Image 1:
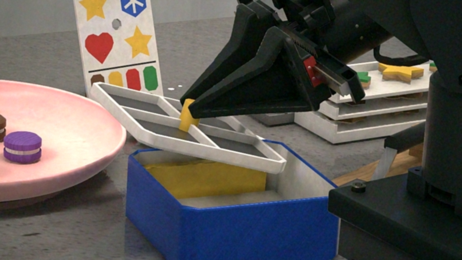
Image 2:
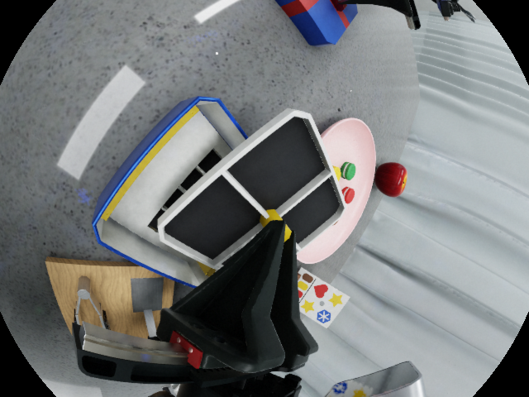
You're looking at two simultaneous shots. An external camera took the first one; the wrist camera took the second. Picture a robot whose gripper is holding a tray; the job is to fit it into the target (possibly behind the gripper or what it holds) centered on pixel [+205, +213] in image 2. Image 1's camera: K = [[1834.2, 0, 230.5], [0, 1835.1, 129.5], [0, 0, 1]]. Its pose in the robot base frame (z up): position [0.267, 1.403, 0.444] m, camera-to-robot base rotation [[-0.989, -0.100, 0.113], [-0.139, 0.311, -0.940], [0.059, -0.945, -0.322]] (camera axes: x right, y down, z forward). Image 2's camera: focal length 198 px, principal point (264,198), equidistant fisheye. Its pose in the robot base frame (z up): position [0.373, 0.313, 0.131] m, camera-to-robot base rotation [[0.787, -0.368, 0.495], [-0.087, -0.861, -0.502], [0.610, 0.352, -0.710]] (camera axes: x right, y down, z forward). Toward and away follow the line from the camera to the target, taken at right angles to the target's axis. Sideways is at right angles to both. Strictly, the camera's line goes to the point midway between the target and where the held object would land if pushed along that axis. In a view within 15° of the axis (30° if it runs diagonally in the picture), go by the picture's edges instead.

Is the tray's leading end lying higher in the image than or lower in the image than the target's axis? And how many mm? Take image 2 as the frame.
higher, 26.8 mm
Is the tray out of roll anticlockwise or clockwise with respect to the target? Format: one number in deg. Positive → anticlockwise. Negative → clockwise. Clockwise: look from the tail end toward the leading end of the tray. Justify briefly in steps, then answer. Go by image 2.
Across its leading end, its midline runs from (210,259) to (326,165)
Matched to the target, that would run from (209,259) to (326,166)
So it's rolled about 1° anticlockwise
=> 1
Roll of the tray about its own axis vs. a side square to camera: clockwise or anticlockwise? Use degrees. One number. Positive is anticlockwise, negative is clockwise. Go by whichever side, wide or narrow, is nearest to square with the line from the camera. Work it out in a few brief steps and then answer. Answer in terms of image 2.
Across its leading end, its midline runs from (210,259) to (326,165)
Square to the camera, that would run from (204,255) to (328,172)
So it's rolled about 7° anticlockwise
=> 7
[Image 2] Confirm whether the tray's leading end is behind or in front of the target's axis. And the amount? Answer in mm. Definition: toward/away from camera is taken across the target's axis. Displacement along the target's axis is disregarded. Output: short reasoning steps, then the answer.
Image 2: leading end at (267,214), target at (205,213)
Image 1: leading end at (184,133), target at (234,172)
Let g be the gap along the axis, d the offset away from image 2's camera, and s the offset downward in image 2
s ≈ -26.8 mm
In image 2 it looks 29.5 mm out along the axis: 0.56 g + 0.82 d + 0.14 s = 29.5
In image 1 it looks 24.1 mm out along the axis: 0.94 g + 0.31 d + 0.15 s = 24.1
Solving: g = 21.4 mm, d = 26.0 mm
=> behind, 26.0 mm
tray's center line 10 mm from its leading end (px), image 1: (189,120)
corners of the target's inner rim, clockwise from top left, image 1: (127,151), (276,139), (346,194), (187,209)
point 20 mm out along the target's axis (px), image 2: (217,227)
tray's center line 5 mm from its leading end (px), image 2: (270,218)
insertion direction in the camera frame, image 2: [-0.61, -0.35, 0.71]
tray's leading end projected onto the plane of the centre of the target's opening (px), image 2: (250,203)
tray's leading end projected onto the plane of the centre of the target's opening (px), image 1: (183,162)
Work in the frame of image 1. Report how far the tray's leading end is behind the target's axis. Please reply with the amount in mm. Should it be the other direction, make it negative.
12.7
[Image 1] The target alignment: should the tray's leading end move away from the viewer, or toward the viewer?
toward
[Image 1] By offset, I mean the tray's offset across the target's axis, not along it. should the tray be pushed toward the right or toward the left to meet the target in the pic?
toward the right
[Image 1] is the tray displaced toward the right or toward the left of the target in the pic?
toward the left
